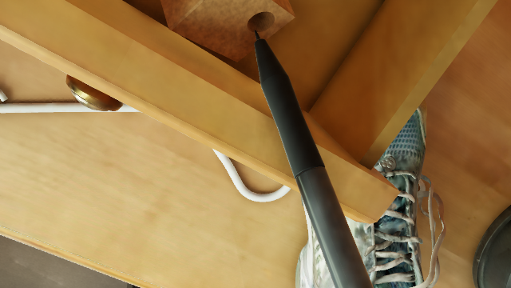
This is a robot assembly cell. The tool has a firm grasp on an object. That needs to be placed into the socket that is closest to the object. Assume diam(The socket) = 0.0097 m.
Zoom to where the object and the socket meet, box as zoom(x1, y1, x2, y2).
zoom(200, 0, 350, 150)
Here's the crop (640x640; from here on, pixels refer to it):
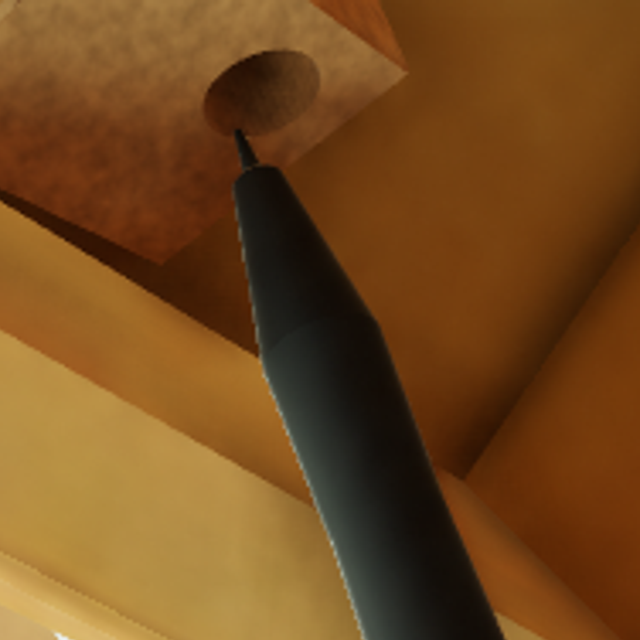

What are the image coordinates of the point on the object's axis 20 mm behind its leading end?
(323, 345)

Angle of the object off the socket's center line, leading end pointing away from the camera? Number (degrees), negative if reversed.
0

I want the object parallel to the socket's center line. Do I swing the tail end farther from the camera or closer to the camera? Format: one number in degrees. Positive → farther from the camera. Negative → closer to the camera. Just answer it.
0

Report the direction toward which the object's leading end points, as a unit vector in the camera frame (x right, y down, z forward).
[-0.31, -0.87, 0.38]

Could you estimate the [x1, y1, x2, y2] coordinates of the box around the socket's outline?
[202, 49, 321, 137]

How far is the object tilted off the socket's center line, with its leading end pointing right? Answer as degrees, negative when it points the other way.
0

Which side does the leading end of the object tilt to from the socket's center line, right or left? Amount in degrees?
0°

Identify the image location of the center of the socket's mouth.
(261, 94)

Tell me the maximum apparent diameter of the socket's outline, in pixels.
125

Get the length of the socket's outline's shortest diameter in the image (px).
78

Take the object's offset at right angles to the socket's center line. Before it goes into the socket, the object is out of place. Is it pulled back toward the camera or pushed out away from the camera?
Pulled back

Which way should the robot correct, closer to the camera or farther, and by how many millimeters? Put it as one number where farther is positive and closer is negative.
+2.3 mm

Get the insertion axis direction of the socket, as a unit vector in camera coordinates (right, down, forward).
[-0.30, -0.87, 0.39]

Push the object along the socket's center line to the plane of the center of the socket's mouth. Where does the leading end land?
(221, 91)

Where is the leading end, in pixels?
(236, 129)

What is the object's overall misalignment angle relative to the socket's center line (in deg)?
1
